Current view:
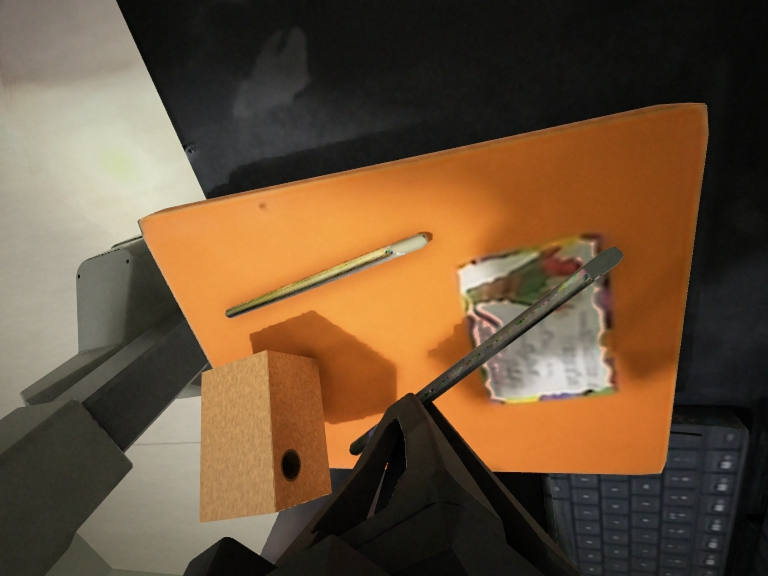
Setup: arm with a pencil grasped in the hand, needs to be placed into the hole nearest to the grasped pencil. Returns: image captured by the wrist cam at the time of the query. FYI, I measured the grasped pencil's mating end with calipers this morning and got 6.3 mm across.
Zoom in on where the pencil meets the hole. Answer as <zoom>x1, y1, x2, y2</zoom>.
<zoom>280, 390, 420, 530</zoom>
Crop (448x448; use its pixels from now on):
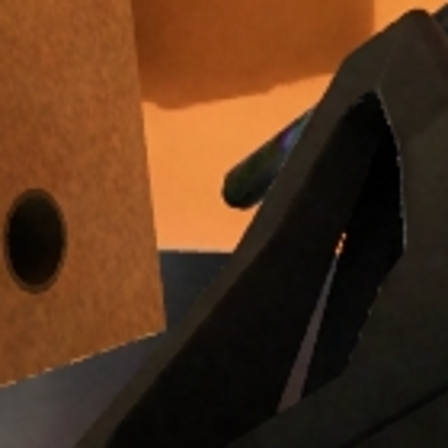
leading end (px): (229, 197)
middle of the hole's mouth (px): (36, 240)
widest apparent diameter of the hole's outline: 91 px
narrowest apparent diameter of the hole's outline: 55 px
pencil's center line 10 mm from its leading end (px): (280, 159)
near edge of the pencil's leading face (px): (218, 200)
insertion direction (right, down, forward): [-0.87, 0.33, 0.37]
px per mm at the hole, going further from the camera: 4.7
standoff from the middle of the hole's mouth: 31 mm
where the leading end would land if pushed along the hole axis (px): (58, 230)
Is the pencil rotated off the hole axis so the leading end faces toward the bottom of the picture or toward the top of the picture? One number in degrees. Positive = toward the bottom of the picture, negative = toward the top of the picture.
20
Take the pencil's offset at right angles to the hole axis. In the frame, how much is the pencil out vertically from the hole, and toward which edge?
1 mm, toward the top edge
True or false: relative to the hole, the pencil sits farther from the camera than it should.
True
